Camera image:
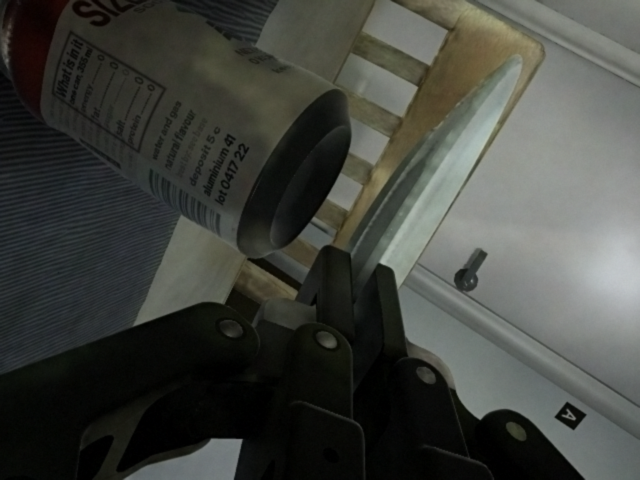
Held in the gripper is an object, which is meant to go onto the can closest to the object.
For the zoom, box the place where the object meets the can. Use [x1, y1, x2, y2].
[160, 30, 480, 350]
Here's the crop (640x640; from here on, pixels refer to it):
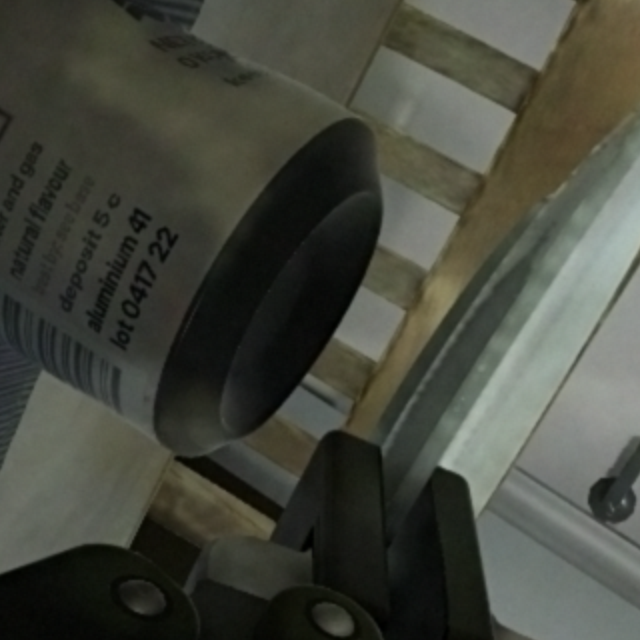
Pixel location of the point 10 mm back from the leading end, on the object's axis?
(487, 420)
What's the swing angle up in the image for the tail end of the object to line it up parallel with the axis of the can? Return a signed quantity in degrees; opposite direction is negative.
-1
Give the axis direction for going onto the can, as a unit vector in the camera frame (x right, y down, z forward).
[-0.82, -0.54, 0.21]
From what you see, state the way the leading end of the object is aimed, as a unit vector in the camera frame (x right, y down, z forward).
[-0.82, -0.53, 0.20]
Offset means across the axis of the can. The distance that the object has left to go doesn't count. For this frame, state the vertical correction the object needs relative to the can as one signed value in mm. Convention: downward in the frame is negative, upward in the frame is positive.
-3 mm
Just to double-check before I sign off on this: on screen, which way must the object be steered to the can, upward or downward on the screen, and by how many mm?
Downward, 3 mm
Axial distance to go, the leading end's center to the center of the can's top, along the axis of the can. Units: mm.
26 mm
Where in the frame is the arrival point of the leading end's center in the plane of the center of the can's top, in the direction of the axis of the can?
(319, 312)
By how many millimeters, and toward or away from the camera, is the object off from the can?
8 mm away from the camera.
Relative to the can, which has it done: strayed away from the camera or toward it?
away
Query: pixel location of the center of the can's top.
(298, 322)
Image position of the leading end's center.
(439, 389)
